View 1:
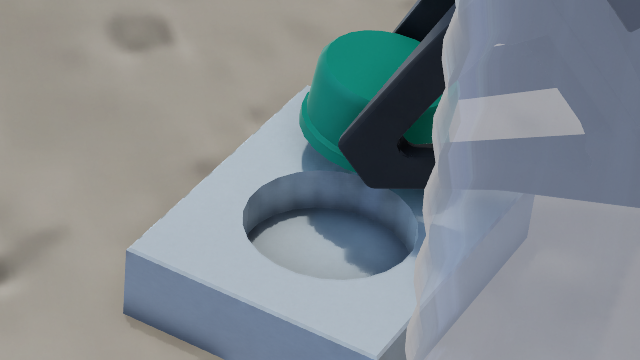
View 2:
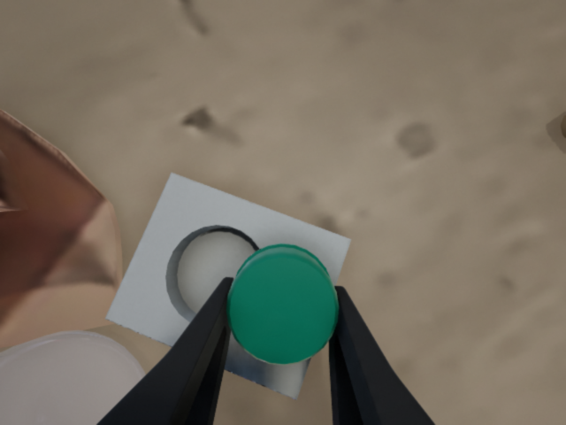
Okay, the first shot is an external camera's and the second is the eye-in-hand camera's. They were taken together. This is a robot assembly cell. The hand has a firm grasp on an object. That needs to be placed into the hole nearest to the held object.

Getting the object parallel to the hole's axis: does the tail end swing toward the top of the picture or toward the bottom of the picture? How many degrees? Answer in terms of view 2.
up, 7°
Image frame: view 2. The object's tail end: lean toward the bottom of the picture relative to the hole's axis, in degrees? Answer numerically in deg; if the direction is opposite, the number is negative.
7
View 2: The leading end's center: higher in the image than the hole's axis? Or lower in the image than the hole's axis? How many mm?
lower, 5 mm
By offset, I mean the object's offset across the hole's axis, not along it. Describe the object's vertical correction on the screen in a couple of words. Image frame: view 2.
Move it up
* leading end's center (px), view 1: x=373, y=132
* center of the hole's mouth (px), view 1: x=330, y=223
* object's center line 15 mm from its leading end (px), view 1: x=387, y=82
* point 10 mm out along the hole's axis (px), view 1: x=334, y=189
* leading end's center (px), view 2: x=282, y=292
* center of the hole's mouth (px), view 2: x=215, y=275
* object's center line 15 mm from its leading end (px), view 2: x=282, y=306
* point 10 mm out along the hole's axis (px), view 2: x=208, y=277
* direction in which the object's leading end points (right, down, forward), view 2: [0.00, 0.02, 1.00]
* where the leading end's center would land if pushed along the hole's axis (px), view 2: x=283, y=289
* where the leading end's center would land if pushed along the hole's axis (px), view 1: x=369, y=159
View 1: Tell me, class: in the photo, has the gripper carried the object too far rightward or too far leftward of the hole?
It has carried it too far rightward.
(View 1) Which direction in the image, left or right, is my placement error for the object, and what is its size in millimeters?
Right, 7 mm
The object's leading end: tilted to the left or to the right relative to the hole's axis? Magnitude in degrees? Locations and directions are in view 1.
left, 8°
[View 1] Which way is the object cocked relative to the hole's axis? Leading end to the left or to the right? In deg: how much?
left, 8°
